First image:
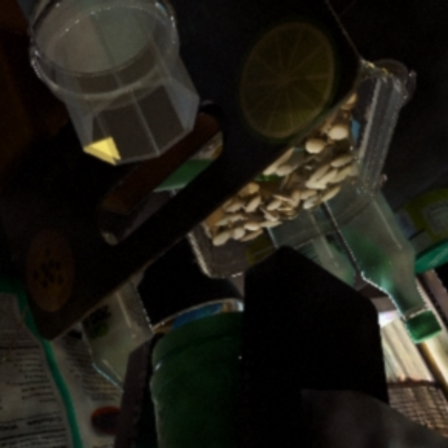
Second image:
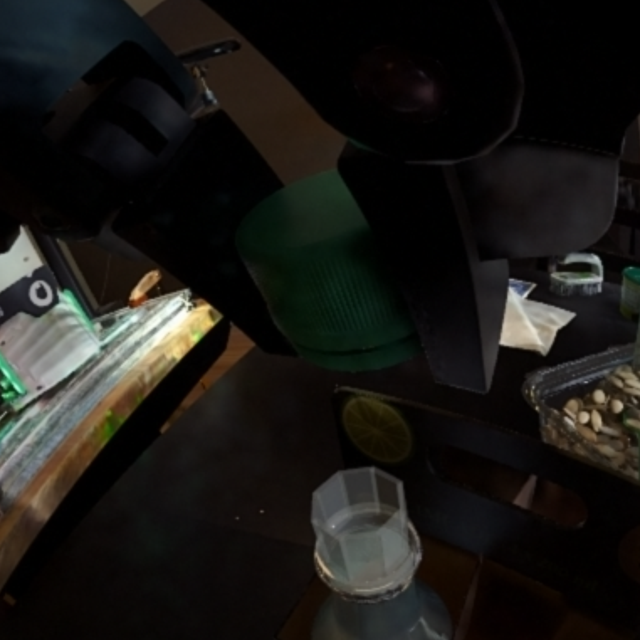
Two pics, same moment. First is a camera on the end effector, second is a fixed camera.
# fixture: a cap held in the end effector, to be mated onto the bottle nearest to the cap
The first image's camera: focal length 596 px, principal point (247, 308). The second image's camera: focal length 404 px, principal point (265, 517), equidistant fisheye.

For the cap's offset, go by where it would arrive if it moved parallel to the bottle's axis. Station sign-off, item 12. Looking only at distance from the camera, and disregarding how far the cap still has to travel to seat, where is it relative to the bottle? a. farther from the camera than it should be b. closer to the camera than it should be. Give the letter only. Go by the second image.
a
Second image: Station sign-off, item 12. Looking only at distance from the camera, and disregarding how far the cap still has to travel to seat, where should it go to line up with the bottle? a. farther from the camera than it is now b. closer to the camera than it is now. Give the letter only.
b
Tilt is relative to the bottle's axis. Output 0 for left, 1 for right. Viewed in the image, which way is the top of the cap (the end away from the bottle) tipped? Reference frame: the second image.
0
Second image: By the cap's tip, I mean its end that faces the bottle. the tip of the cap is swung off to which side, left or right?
right
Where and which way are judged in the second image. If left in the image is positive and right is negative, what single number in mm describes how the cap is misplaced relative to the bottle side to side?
-7.9 mm
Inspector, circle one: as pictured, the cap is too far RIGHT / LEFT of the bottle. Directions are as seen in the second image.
Right
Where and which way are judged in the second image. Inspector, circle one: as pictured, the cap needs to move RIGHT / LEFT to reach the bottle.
Left
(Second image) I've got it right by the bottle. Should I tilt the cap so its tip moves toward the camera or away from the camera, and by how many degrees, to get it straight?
Tip toward the camera, 16°
